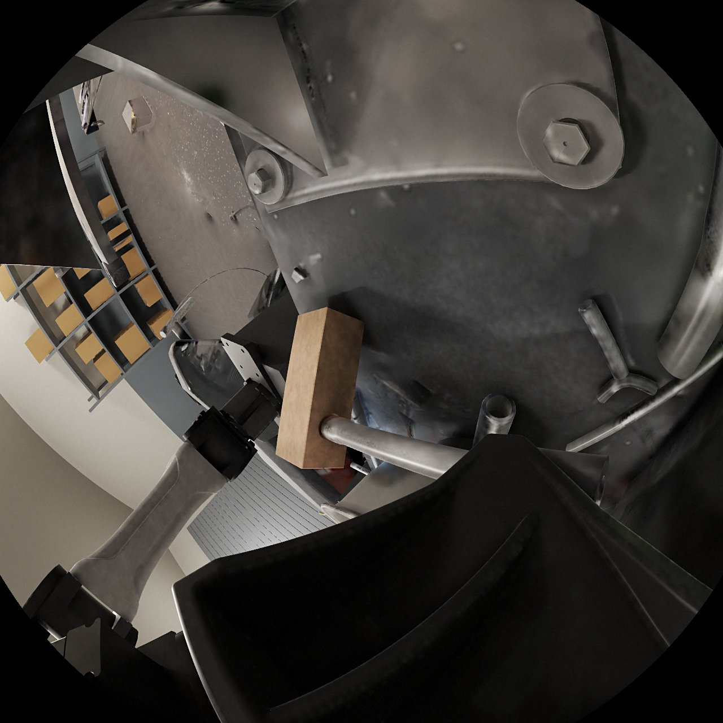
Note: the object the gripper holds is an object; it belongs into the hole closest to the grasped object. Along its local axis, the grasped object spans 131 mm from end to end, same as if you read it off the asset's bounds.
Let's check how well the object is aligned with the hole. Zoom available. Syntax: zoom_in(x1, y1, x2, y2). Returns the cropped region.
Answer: zoom_in(300, 360, 410, 470)
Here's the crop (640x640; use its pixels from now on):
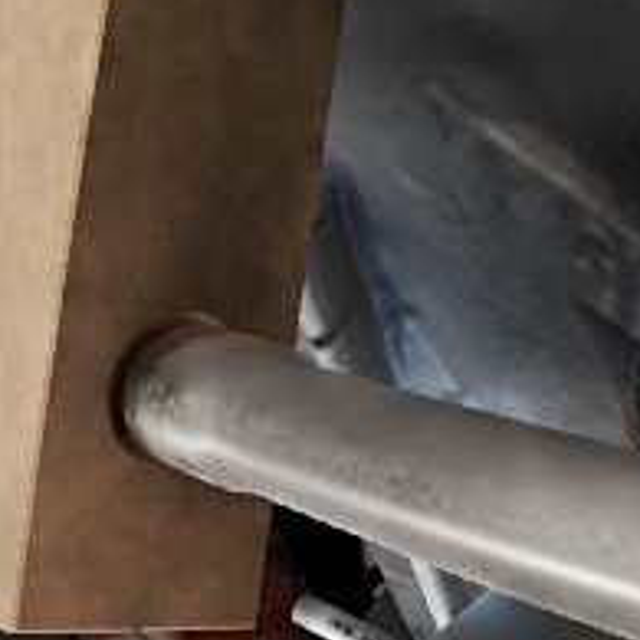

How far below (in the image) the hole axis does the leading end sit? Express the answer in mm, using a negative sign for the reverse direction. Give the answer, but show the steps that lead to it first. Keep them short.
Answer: Leading end at (189, 391), hole at (176, 387)
Gap along the axis ≈ 2.1 mm
Pushed straight in, it lands at (175, 388)
Its miss has a component of 0.8 px down in the image
Scale that way ≈ 10.34 px/mm
Offset = 0.8 / 10.34 = 0.1 mm
Answer: 0.1

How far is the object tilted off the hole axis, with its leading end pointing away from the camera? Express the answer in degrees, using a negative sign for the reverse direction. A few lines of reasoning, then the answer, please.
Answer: If it were straight, the object would be seen about 38° from end-on
It's seen about 29° from end-on
Its back end leans 38 - 29 = 9° toward the camera, so its leading end points away from the camera
Answer: 9

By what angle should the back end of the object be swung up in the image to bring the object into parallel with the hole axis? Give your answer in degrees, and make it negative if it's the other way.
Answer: 2
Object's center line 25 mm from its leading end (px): (328, 438)
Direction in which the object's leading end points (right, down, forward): [-0.54, 0.04, 0.84]
